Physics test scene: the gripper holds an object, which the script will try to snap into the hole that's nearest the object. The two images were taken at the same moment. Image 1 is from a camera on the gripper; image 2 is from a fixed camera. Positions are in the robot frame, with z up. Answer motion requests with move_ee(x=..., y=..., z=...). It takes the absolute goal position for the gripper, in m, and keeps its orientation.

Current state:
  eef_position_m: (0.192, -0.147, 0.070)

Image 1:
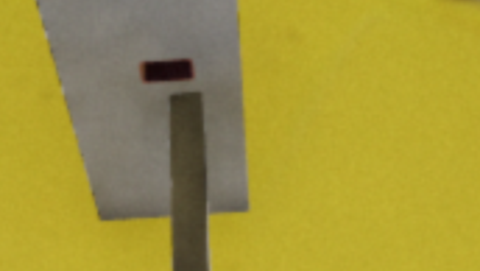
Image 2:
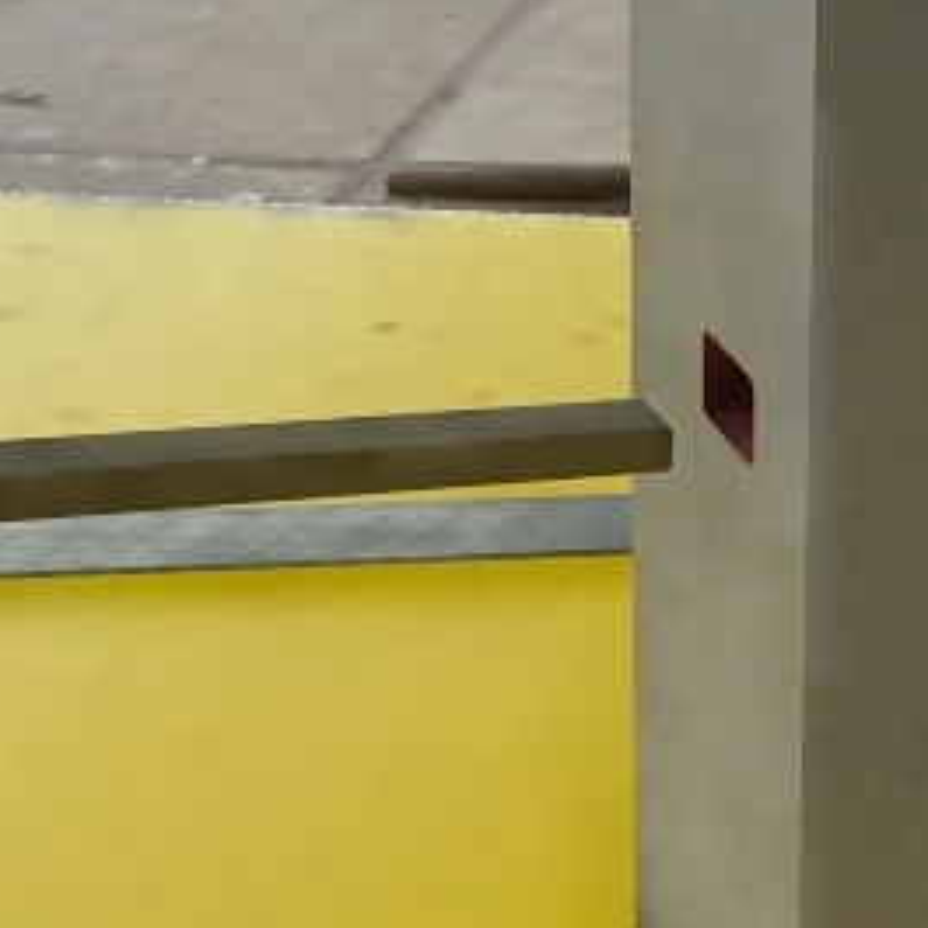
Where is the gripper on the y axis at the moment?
-0.147
